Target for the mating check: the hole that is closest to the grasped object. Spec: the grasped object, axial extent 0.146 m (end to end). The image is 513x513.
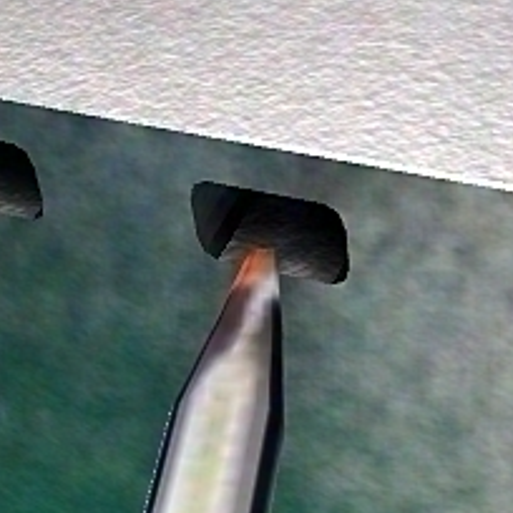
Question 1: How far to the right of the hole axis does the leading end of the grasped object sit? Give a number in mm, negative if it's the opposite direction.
0.5
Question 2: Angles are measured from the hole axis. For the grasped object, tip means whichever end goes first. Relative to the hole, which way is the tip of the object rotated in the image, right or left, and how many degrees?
Left, 13 degrees
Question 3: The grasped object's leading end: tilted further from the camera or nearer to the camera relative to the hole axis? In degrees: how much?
5° further
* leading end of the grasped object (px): [264, 251]
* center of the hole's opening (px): [268, 233]
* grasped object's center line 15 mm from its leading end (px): [237, 373]
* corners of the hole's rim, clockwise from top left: [186, 177], [344, 207], [351, 288], [200, 256]
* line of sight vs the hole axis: 49°
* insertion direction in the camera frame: [0.46, -0.68, 0.56]
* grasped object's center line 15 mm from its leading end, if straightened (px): [198, 363]
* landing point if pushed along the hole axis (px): [273, 235]
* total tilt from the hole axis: 14°
